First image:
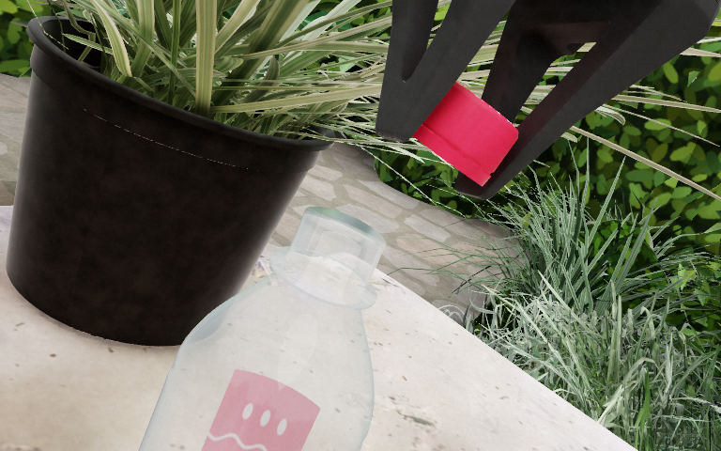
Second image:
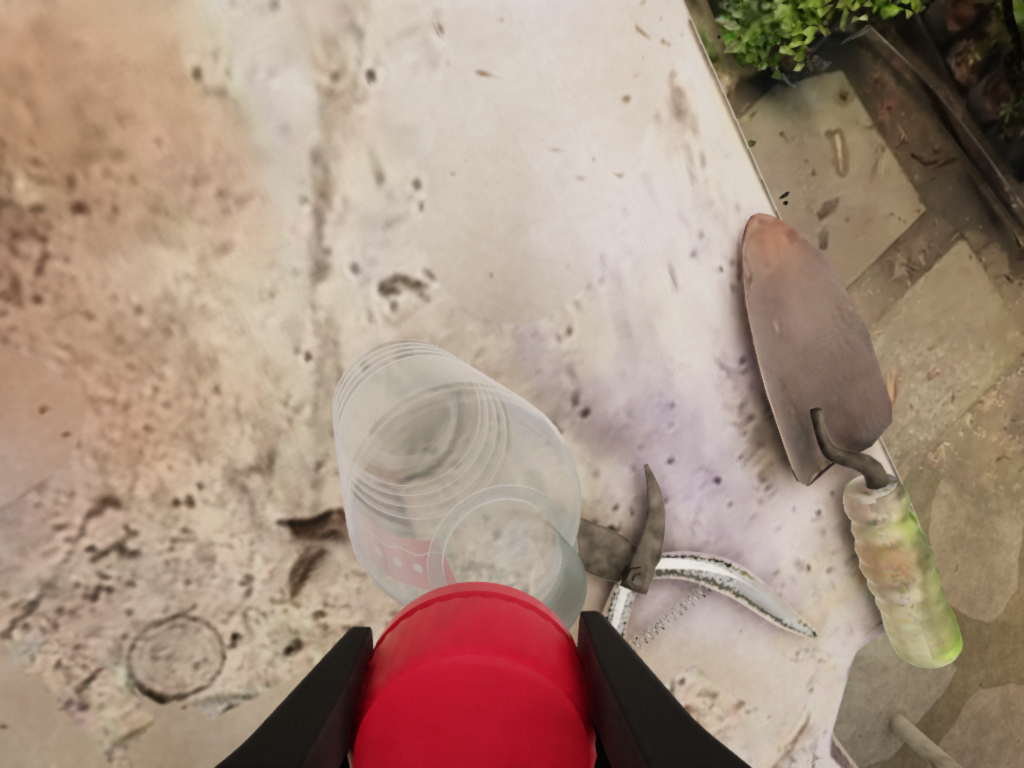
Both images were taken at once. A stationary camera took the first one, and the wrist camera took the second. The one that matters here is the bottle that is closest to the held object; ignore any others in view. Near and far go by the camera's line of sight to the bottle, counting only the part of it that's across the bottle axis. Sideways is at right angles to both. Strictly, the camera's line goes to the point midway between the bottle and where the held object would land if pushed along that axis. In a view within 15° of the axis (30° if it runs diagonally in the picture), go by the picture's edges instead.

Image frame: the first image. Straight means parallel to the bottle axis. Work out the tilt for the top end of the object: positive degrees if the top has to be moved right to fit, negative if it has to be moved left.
-12°
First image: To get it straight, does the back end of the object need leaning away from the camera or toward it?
Toward the camera
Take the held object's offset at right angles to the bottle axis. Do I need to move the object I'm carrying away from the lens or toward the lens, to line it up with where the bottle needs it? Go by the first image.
I need to move it toward the lens.
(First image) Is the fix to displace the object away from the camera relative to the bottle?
No
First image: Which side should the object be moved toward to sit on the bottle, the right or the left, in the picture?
left
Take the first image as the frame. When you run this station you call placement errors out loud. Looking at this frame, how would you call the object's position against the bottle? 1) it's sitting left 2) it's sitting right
2
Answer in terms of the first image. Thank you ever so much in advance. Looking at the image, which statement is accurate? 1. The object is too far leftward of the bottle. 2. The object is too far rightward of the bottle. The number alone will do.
2
